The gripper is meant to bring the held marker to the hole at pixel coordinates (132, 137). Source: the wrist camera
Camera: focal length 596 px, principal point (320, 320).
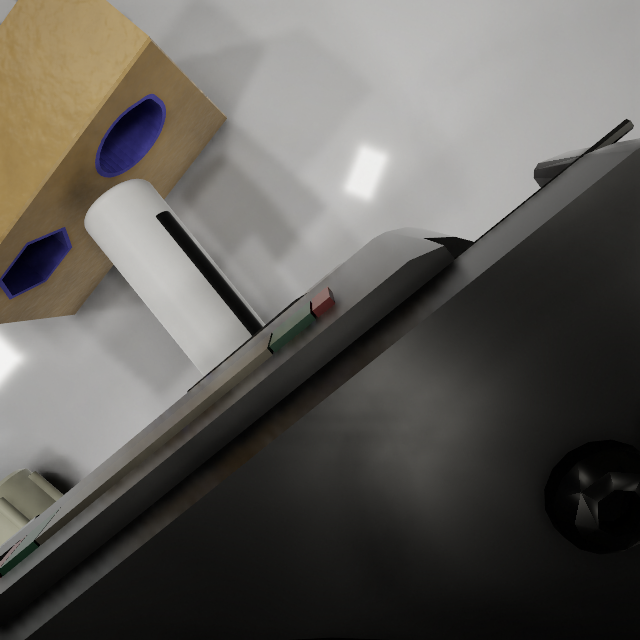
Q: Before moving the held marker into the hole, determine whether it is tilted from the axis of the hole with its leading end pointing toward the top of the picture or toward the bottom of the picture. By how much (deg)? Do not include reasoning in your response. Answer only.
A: Up, 10°

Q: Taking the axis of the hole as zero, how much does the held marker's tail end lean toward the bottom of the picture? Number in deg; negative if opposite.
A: +10

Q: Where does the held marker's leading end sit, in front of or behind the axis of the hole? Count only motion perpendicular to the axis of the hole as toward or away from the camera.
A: Behind
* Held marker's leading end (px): (114, 201)
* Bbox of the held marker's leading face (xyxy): [80, 175, 146, 227]
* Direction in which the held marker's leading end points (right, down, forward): [-0.63, -0.77, 0.03]
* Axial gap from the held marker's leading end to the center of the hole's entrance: 5.9 mm
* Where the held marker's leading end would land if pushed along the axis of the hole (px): (94, 184)
